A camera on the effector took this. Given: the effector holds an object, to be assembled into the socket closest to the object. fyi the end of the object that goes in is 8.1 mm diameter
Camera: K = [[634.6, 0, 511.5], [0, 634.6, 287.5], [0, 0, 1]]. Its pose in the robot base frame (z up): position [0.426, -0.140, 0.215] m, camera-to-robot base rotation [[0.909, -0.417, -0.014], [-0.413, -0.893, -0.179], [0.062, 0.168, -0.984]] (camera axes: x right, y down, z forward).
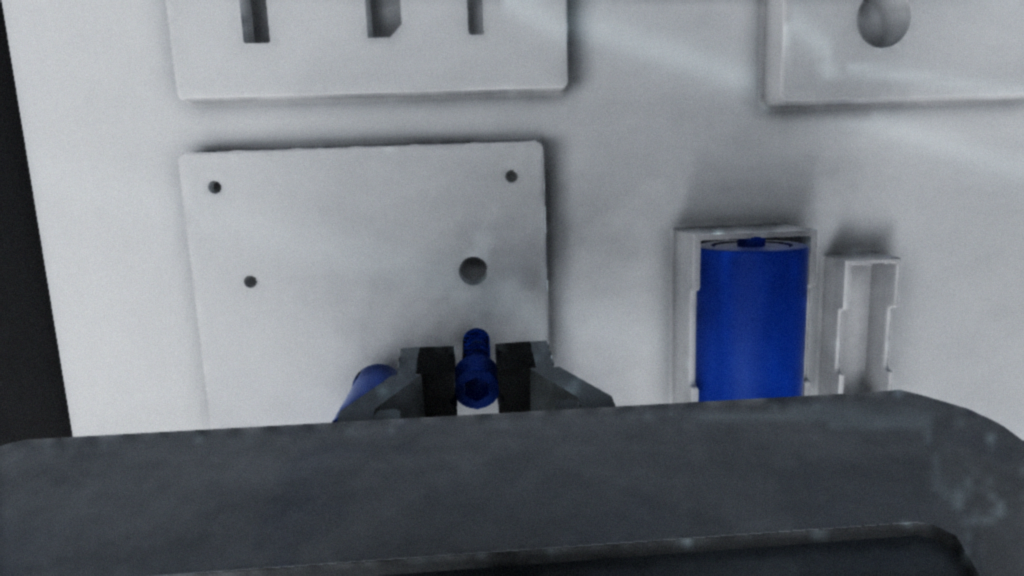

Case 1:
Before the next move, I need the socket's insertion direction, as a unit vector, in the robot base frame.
[0.00, 0.00, -1.00]
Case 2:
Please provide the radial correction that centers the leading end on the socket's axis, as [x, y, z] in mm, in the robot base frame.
[7.6, 18.3, 0.0]
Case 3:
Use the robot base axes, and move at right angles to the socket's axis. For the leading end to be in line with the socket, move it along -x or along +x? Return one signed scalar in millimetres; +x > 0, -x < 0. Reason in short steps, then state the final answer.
Move right ≈ -0.6 mm, along [0.91, -0.41, 0.00]
Move down in the image ≈ -19.8 mm, along [-0.41, -0.91, 0.00]
x: -0.6 × 0.91 + -19.8 × -0.41 = 7.6 mm
=> 7.6
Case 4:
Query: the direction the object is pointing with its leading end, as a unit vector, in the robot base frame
[0.11, 0.22, -0.97]
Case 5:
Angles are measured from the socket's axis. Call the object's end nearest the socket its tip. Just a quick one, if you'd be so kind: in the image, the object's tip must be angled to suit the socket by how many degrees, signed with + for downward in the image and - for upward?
+14°
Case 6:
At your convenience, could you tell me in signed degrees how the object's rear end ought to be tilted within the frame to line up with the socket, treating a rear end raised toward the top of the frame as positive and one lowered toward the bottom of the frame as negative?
+14°
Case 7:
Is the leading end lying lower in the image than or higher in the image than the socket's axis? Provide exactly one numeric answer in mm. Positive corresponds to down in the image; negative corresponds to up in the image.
19.8
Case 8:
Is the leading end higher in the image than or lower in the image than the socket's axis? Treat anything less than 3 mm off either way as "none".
Lower
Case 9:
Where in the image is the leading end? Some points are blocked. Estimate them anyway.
(476, 339)
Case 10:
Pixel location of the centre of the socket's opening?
(473, 271)
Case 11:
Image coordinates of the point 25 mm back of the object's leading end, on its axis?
(476, 383)
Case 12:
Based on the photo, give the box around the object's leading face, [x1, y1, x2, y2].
[463, 327, 489, 350]
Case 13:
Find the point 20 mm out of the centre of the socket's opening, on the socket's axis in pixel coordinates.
(473, 281)
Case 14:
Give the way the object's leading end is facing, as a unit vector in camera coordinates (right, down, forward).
[-0.06, -0.41, 0.91]
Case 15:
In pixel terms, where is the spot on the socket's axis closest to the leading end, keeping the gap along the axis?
(473, 275)
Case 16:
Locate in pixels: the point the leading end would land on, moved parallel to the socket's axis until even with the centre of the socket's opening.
(476, 331)
